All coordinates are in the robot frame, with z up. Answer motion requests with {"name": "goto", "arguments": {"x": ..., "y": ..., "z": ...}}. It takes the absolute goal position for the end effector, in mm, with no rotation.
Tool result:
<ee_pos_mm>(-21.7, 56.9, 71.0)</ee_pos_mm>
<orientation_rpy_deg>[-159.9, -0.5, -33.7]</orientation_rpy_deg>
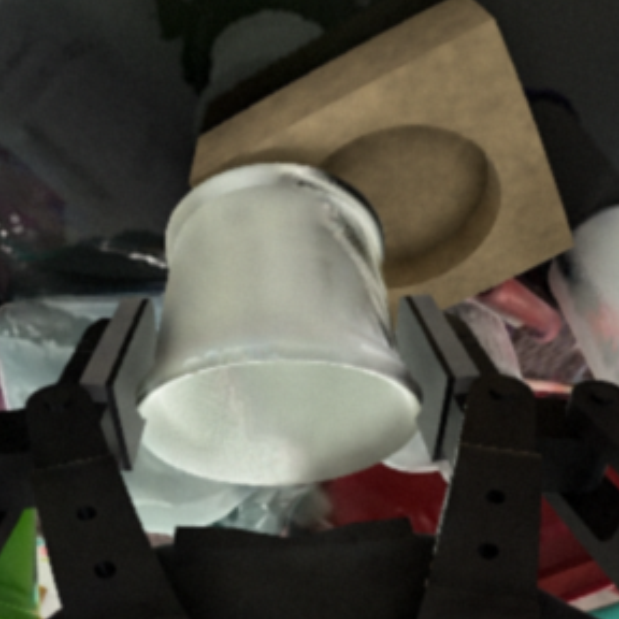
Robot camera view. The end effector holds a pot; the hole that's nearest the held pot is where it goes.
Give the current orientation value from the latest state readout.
[-159.9, -0.5, -33.7]
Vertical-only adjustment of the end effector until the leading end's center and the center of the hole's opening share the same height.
{"name": "goto", "arguments": {"x": -21.7, "y": 56.9, "z": 63.9}}
